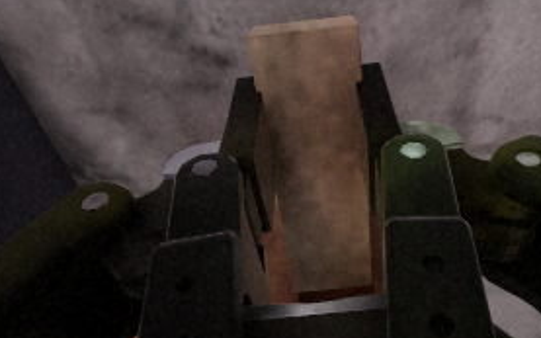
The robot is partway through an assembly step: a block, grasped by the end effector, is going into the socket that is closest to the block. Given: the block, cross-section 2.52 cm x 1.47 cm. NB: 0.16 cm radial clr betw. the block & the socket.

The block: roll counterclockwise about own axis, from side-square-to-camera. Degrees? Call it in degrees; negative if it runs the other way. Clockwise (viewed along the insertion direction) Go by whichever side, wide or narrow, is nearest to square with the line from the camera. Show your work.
Across its leading end, its midline runs from (295, 279) to (369, 271)
Square to the camera, that would run from (295, 280) to (369, 271)
So it's rolled about 2° clockwise
Answer: -2
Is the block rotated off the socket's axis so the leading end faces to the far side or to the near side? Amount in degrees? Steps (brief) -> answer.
If it were straight, the block would be seen about 39° from end-on
It's seen about 51° from end-on
Its back end leans 51 - 39 = 12° to the far side, so its leading end points to the near side
Answer: 12° to the near side
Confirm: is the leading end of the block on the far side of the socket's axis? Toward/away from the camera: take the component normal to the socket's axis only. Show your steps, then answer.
Leading end at (332, 275), socket at (334, 286)
Gap along the axis ≈ 3.8 mm
Pushed straight in, it lands at (333, 282)
Its miss has a component of 4.0 px to the far side
Scale that way ≈ 2.32 px/mm
Offset = 4.0 / 2.32 = 1.7 mm
Answer: yes
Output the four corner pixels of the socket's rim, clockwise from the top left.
(294, 268), (374, 264), (378, 306), (291, 310)
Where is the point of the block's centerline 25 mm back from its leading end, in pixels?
(324, 211)
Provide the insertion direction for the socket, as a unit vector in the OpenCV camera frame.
[0.08, 0.65, 0.76]
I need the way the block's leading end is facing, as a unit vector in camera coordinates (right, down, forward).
[0.09, 0.80, 0.59]
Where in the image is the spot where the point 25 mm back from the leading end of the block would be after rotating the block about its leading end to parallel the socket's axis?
(326, 222)
